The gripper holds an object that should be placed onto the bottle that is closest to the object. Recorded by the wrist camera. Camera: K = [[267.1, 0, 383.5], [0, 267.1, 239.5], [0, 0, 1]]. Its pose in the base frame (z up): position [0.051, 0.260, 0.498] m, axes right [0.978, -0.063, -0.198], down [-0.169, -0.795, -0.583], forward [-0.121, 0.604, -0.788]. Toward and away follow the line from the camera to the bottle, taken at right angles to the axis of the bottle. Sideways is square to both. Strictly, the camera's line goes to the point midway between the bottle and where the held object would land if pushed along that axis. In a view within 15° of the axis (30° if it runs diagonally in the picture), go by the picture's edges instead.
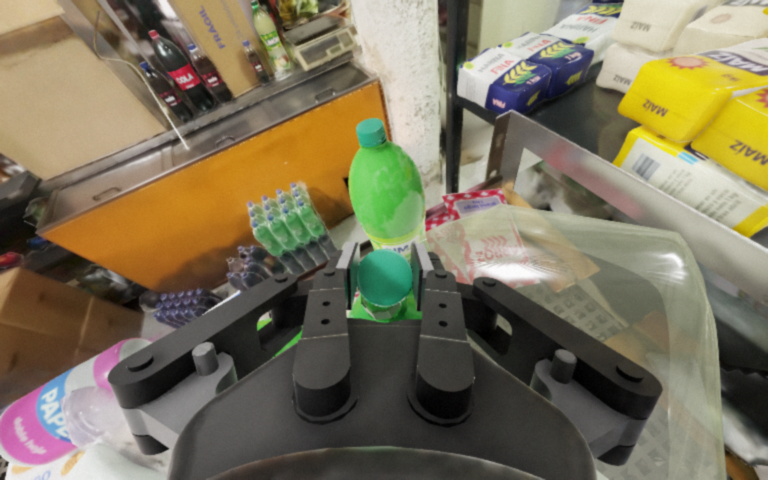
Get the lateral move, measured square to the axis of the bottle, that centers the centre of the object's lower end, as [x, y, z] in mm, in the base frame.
[-7.4, 0.7, 0.0]
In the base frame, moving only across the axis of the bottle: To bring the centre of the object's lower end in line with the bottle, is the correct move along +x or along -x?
-x
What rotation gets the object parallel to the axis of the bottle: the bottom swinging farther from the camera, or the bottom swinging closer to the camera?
Closer
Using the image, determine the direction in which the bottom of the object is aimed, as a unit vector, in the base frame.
[-0.15, 0.39, -0.91]
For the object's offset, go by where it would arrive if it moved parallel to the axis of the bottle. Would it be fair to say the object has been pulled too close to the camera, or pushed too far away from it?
pulled
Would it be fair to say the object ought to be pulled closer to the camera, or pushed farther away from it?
pushed
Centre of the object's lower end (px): (384, 279)
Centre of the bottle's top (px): (379, 294)
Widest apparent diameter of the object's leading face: 54 px
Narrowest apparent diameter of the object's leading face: 54 px
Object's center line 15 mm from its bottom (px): (384, 276)
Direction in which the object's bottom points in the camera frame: [0.01, 0.25, 0.97]
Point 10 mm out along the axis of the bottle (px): (375, 287)
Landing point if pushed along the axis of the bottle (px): (390, 293)
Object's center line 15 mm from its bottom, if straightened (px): (379, 266)
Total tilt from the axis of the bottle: 24°
